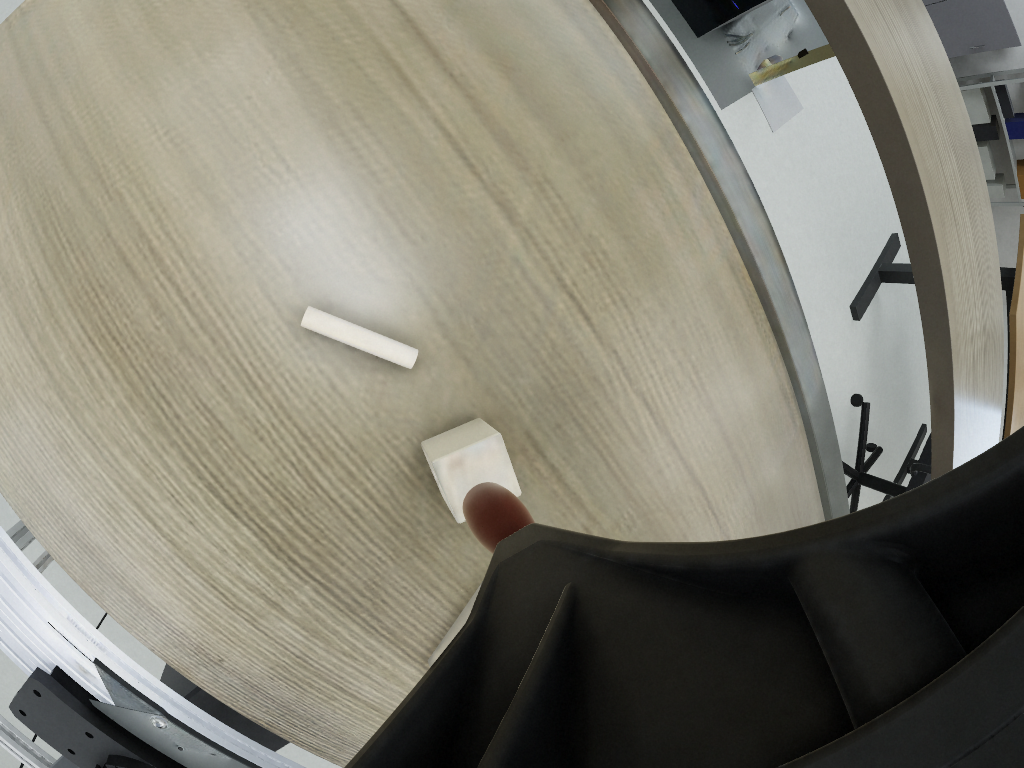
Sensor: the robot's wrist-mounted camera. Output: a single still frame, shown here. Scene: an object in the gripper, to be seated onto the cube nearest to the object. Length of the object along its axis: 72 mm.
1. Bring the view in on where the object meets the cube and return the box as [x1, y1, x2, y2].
[380, 390, 560, 570]
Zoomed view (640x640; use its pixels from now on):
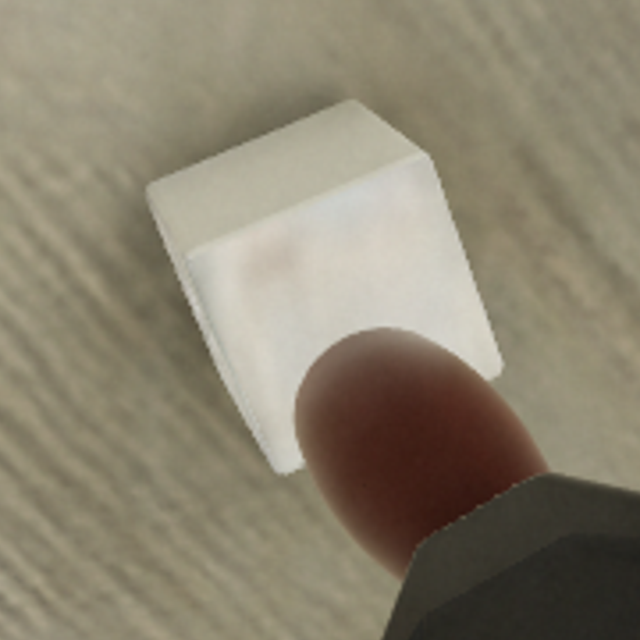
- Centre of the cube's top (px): [354, 322]
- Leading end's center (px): [378, 409]
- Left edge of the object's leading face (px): [290, 420]
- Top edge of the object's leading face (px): [374, 324]
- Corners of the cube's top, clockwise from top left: [184, 261], [432, 153], [509, 375], [279, 482]
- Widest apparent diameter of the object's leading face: 177 px
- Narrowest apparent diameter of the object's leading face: 163 px
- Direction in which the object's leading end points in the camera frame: [-0.29, -0.05, 0.95]
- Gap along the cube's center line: 18 mm
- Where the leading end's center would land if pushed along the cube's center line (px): [329, 344]
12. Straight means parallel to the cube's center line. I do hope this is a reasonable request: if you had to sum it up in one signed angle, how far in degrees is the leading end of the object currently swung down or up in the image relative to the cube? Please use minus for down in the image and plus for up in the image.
-6.3°
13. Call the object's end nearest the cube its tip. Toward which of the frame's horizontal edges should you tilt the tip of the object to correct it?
Toward the top edge
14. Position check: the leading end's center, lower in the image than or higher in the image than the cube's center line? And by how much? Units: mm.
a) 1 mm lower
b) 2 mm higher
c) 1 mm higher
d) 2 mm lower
d
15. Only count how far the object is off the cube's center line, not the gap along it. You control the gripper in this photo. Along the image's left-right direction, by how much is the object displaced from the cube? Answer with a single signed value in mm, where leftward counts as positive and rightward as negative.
+3 mm
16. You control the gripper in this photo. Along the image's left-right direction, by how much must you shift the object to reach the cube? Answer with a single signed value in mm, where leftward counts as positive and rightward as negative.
-3 mm
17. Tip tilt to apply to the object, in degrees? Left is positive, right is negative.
+3.4°
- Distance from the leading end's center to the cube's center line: 4 mm
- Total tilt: 7.1 degrees
